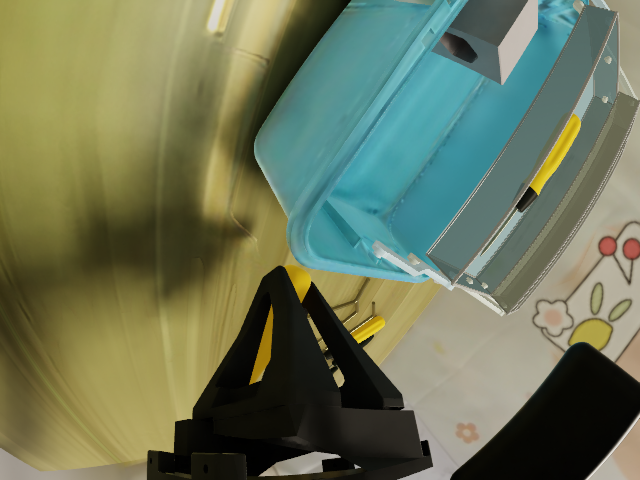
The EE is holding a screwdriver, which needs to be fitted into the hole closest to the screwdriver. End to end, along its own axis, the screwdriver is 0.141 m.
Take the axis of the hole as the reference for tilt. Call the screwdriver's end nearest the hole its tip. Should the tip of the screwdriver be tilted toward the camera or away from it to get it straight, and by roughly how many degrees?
Toward the camera, 26°
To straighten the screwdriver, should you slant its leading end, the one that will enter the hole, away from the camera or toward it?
toward
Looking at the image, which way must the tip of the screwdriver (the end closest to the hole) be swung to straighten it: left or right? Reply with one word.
right
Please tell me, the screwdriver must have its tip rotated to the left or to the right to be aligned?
To the right.
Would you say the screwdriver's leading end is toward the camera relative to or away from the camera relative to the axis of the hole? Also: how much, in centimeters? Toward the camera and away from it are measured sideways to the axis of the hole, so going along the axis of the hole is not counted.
0.93 cm toward
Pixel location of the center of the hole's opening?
[458, 47]
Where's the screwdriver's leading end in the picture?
[300, 267]
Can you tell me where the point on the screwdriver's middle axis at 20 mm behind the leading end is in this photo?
[282, 302]
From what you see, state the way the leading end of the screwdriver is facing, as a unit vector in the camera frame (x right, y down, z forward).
[0.46, -0.88, 0.13]
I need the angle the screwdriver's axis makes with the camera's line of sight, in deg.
89
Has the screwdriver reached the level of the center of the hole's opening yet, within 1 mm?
no
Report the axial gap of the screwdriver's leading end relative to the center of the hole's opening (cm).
13.87
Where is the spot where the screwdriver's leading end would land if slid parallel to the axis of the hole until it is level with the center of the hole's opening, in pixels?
[461, 40]
